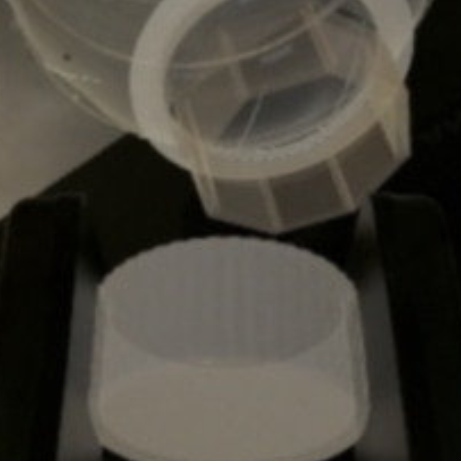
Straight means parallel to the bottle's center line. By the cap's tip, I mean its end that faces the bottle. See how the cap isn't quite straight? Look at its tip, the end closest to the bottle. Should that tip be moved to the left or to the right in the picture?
Left
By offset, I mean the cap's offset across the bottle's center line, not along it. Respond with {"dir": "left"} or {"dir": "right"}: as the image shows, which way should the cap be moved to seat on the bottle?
{"dir": "right"}
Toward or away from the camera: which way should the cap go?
Toward the camera
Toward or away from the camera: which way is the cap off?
Away from the camera
